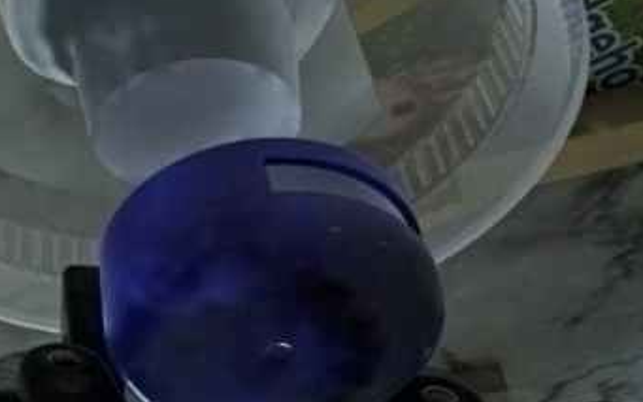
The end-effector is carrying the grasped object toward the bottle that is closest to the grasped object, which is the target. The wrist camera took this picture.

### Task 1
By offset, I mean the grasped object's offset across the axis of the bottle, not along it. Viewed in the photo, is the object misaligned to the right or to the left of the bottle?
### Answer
Right
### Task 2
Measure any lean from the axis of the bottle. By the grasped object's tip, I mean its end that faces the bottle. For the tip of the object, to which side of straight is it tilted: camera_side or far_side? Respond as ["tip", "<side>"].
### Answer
["tip", "far_side"]
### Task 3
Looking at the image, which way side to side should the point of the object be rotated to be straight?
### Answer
Right
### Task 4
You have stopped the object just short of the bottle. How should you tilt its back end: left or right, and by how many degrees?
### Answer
Left, 2°
